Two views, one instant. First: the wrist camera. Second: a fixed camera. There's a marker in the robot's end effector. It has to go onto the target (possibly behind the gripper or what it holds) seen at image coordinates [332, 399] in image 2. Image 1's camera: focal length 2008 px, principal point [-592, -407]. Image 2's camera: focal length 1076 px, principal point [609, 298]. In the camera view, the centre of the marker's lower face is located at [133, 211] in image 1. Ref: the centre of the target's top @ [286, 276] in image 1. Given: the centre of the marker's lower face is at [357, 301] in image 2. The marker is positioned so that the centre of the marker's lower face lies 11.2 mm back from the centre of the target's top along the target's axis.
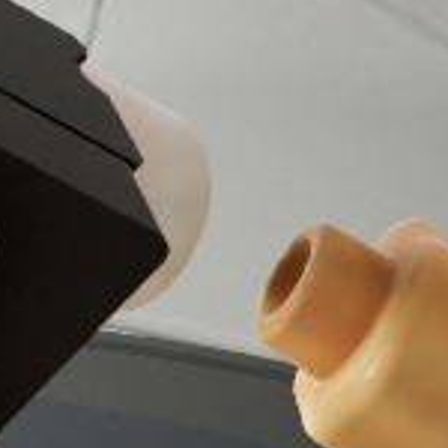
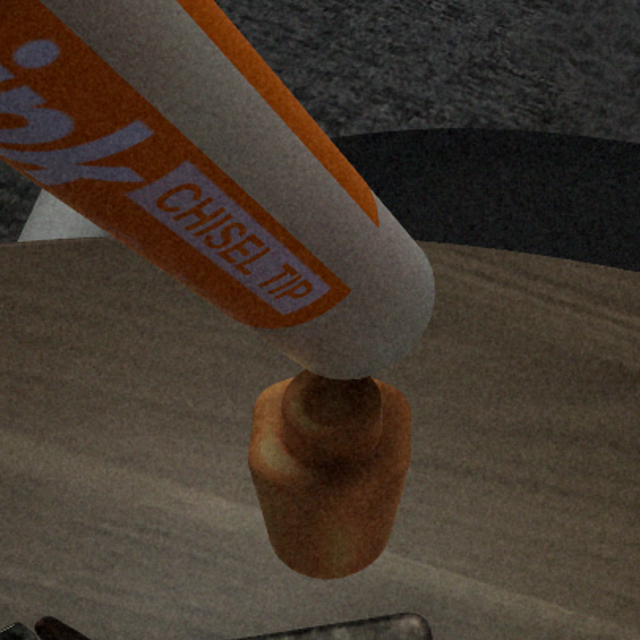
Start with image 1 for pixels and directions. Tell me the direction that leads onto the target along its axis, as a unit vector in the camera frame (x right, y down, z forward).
[0.83, 0.50, -0.26]

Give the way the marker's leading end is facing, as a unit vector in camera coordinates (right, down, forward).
[0.85, 0.47, 0.23]

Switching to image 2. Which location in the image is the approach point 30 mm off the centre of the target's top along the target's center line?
[334, 211]

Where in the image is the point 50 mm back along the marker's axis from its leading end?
[49, 23]

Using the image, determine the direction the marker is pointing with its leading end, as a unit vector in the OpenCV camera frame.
[0.18, 0.36, 0.92]

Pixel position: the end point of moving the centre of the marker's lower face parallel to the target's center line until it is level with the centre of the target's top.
[354, 363]

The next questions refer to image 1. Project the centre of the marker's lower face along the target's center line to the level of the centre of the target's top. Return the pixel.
[259, 290]

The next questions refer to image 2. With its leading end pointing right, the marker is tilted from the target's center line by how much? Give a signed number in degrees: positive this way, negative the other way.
24

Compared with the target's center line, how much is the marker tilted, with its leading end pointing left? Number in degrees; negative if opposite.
-24

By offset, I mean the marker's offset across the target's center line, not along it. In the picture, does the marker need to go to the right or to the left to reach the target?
It needs to go to the left.

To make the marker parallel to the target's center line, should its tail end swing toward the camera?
no

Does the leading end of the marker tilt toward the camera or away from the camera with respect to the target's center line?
away

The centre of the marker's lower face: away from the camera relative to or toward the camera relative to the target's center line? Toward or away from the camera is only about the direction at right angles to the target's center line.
away

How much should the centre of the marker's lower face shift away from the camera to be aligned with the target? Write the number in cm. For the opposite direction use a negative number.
-0.49
